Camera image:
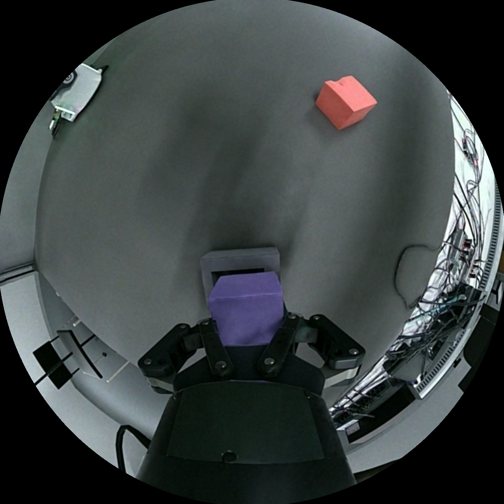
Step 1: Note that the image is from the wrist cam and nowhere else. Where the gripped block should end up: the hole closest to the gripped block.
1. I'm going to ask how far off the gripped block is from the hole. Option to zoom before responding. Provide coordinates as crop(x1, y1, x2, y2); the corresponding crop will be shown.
crop(200, 220, 330, 350)
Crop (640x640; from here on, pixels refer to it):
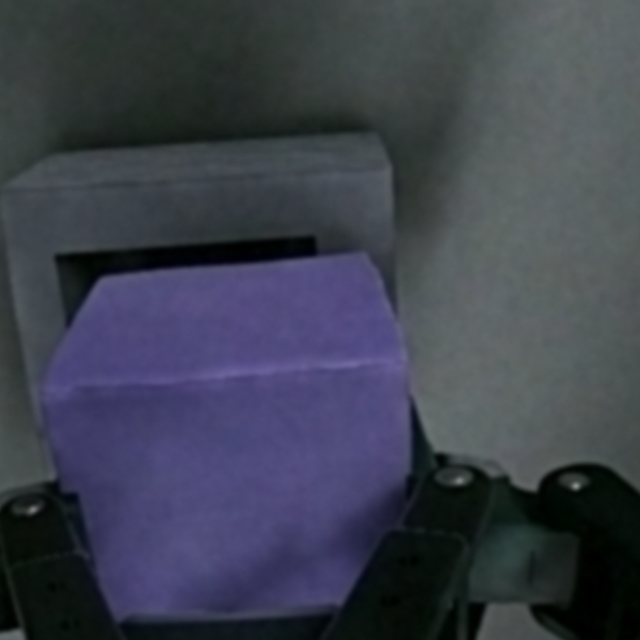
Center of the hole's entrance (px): (196, 362)
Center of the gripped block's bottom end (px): (241, 376)
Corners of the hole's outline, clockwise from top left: (54, 249), (315, 235), (329, 461), (89, 466)
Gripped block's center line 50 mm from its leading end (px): (242, 493)
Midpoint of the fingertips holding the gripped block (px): (244, 433)
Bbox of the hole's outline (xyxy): [54, 235, 329, 466]
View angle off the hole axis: 26 degrees
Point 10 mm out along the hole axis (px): (190, 380)
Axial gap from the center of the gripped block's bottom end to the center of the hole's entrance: 7.7 mm
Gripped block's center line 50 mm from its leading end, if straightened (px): (219, 489)
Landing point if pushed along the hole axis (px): (244, 363)
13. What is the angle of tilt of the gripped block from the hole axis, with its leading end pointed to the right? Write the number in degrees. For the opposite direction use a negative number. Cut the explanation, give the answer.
-5
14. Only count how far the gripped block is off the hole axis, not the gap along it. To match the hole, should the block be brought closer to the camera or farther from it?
Farther
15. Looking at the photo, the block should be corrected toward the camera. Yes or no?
No
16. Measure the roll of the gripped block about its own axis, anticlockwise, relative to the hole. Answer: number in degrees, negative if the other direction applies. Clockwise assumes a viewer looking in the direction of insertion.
0
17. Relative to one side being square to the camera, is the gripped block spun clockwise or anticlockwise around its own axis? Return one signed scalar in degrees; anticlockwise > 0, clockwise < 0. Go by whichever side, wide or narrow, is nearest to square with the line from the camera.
+5
